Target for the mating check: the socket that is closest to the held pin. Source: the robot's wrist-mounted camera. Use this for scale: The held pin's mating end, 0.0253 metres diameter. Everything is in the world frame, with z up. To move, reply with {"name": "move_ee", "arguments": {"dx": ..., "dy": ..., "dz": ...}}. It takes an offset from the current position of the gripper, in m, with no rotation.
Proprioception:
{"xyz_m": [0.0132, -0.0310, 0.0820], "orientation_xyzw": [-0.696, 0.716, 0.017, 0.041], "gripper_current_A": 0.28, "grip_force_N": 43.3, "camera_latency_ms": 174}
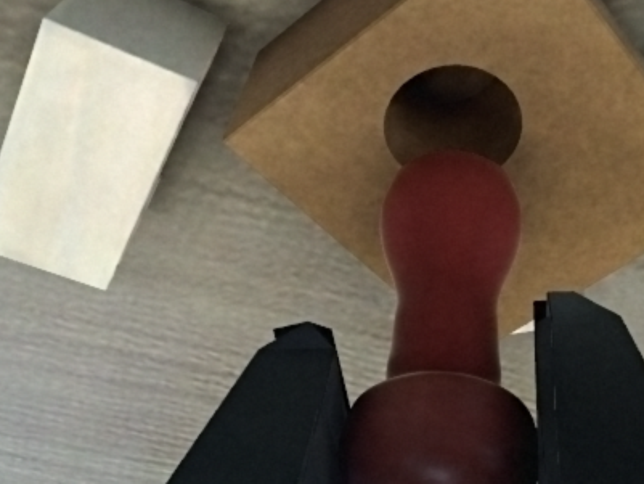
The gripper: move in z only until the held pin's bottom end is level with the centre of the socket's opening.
{"name": "move_ee", "arguments": {"dx": 0.0000, "dy": 0.0000, "dz": -0.0081}}

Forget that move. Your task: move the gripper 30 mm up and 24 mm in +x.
{"name": "move_ee", "arguments": {"dx": 0.0240, "dy": 0.0000, "dz": 0.0300}}
